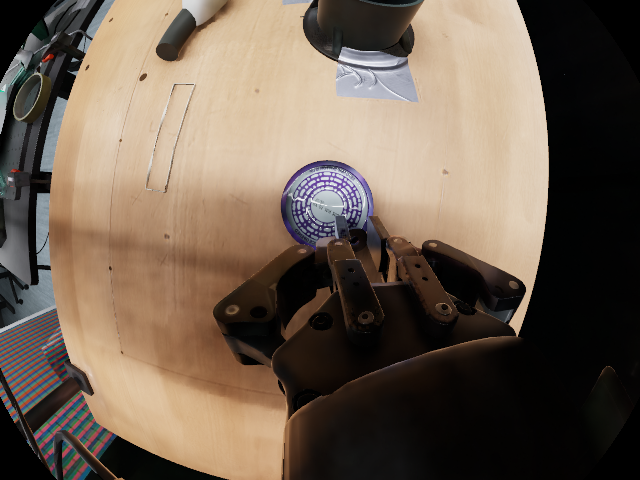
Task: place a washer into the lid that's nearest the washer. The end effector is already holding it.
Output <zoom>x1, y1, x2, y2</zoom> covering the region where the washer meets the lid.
<zoom>190, 130, 460, 400</zoom>
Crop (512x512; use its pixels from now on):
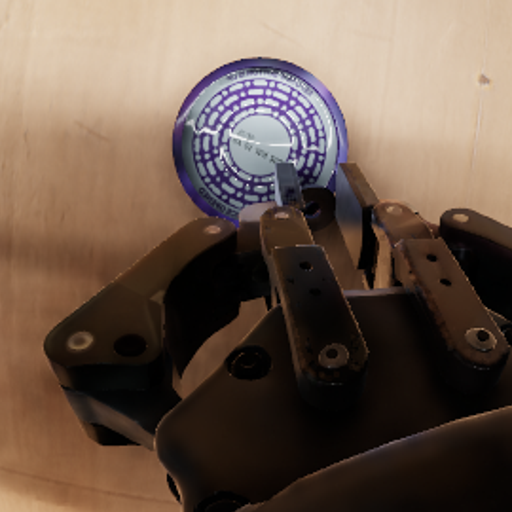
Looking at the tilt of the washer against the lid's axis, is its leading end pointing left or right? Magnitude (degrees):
Hard to tell from this view: somewhere between 48 deg left and 31 deg right. A closer look or another angle would help.
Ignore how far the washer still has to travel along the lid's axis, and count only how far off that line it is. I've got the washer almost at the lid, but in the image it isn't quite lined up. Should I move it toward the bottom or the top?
top
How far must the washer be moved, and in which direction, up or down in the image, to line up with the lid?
23.0 mm up
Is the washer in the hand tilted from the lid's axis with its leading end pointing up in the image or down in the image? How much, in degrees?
Hard to tell from this view: probably between 86 deg up and 7 deg up. I'd look again from closer, or from another side.
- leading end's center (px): [310, 207]
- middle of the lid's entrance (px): [260, 144]
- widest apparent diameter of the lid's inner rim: 158 px
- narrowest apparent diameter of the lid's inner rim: 156 px
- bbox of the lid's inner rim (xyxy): [181, 66, 338, 223]
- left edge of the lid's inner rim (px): [181, 145]
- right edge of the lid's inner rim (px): [339, 145]
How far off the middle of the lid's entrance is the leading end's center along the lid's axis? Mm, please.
Hard to tell from nearly end-on: about 0 to 12 mm. A look from the side would settle it.
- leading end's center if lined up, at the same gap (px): [261, 144]
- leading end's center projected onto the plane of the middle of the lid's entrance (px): [308, 205]
